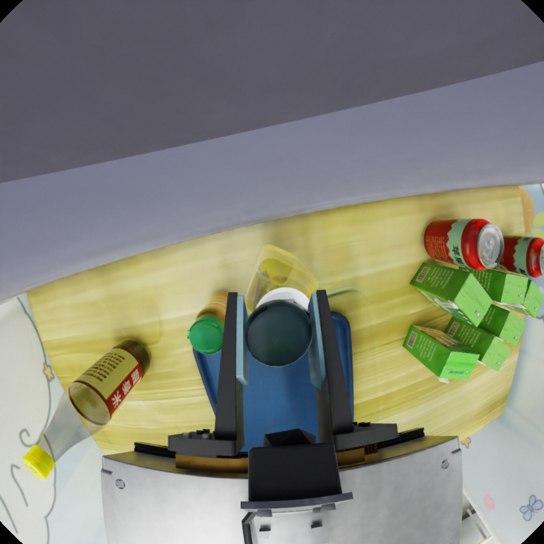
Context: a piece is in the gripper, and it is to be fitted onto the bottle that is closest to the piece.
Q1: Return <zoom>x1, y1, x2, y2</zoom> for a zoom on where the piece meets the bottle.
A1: <zoom>230, 270, 370, 410</zoom>
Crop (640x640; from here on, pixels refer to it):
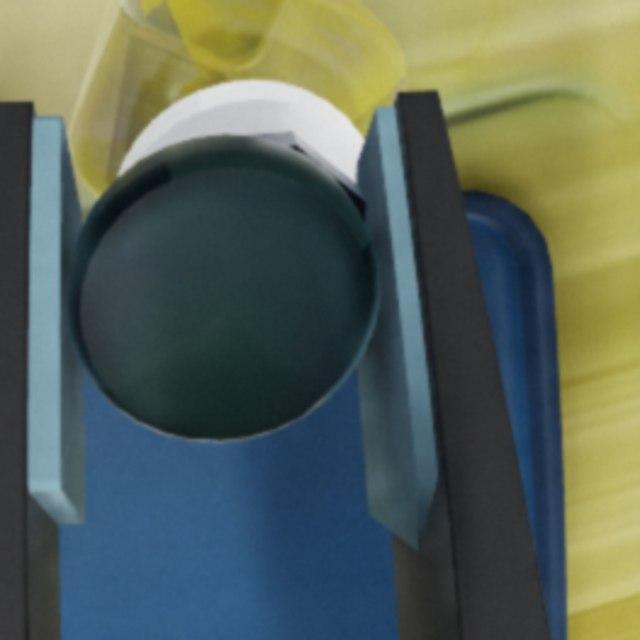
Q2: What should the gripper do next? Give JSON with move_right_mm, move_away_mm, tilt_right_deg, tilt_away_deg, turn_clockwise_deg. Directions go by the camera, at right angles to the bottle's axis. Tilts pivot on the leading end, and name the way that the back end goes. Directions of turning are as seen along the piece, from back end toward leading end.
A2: {"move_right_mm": 4.2, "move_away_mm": -0.2, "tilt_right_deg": -1, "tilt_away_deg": 5, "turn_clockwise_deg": 0}
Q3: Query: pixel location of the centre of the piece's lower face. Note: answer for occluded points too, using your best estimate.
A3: (220, 280)
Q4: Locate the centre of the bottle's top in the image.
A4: (256, 258)
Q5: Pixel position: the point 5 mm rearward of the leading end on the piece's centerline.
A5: (223, 295)
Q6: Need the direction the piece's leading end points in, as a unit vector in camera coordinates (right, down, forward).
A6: [-0.03, -0.08, 1.00]
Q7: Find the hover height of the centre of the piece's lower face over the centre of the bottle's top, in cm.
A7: 0.4 cm
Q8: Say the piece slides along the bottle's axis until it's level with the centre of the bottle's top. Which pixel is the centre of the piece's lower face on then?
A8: (218, 265)
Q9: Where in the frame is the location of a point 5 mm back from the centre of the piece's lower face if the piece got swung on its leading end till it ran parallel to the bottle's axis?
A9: (222, 299)
